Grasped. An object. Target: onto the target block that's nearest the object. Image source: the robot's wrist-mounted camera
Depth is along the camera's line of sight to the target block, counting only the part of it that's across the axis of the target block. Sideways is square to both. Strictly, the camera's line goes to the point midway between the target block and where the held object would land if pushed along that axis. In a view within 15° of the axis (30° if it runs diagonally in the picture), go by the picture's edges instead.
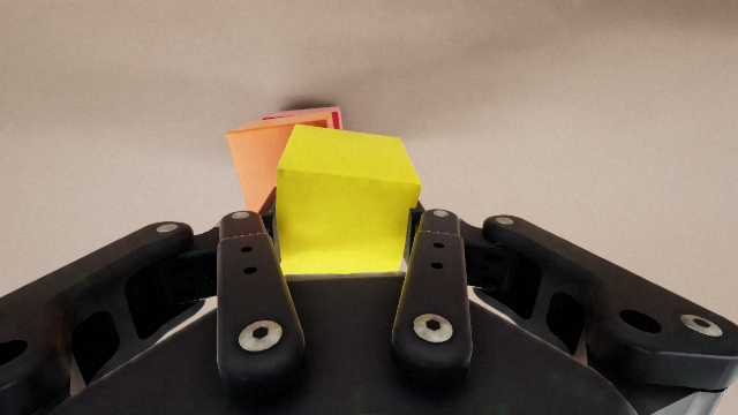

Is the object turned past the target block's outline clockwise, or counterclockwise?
clockwise

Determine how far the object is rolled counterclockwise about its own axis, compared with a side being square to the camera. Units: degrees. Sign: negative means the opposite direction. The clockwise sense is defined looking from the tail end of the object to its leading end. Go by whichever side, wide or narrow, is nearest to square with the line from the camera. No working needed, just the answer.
-7

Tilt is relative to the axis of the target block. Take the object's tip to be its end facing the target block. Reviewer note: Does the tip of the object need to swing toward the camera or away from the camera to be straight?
The tip needs to swing 9° away from the camera.

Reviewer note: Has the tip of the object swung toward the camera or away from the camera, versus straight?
The tip has swung 9° toward the camera.

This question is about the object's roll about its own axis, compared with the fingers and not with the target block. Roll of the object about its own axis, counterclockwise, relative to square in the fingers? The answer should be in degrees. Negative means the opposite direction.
-7
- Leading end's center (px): (342, 177)
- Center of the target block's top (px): (286, 174)
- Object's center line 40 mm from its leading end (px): (343, 222)
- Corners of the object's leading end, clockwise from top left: (295, 123), (400, 137), (382, 222), (291, 214)
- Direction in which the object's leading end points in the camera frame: [-0.07, -0.52, 0.85]
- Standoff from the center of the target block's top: 6 mm
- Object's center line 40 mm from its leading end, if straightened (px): (341, 207)
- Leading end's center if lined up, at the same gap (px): (284, 178)
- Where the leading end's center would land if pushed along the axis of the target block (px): (343, 174)
